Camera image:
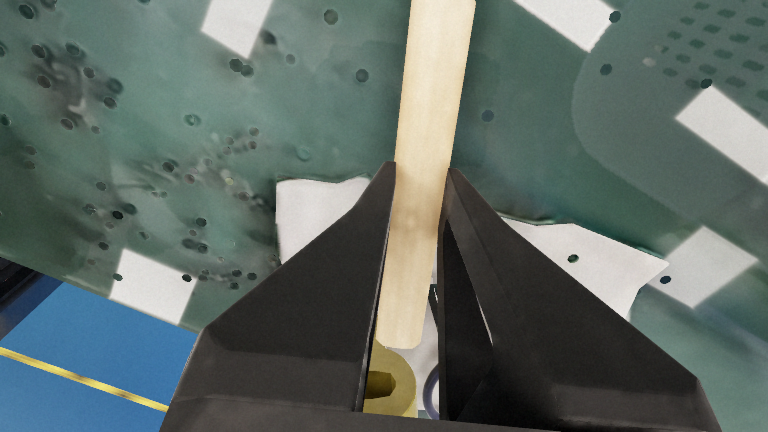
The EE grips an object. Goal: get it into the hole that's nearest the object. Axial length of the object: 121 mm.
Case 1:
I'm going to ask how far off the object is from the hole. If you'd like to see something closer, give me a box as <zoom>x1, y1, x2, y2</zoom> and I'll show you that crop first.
<zoom>250, 162, 520, 432</zoom>
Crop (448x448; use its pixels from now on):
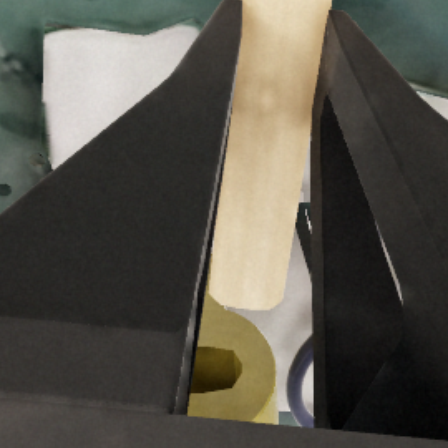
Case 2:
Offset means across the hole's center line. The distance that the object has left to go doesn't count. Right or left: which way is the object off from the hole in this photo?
It's off to the right.
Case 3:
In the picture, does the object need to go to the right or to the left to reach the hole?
It needs to go to the left.
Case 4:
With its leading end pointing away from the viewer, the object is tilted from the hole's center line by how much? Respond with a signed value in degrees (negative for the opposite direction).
-9
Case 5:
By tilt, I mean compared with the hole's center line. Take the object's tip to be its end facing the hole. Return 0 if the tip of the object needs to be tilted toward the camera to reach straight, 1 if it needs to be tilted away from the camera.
1
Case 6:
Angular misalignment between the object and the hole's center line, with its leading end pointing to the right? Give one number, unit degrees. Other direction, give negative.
-10
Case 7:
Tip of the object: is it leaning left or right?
Left.
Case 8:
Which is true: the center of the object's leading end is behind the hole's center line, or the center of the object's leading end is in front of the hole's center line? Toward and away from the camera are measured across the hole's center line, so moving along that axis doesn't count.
In front
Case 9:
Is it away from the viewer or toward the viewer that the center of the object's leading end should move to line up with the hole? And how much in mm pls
Away, 3.4 mm
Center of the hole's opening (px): (195, 369)
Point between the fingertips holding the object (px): (279, 31)
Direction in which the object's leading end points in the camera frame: [-0.10, 0.92, 0.38]
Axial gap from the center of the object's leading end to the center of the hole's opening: 24.1 mm
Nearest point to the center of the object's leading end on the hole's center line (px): (185, 294)
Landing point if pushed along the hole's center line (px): (250, 375)
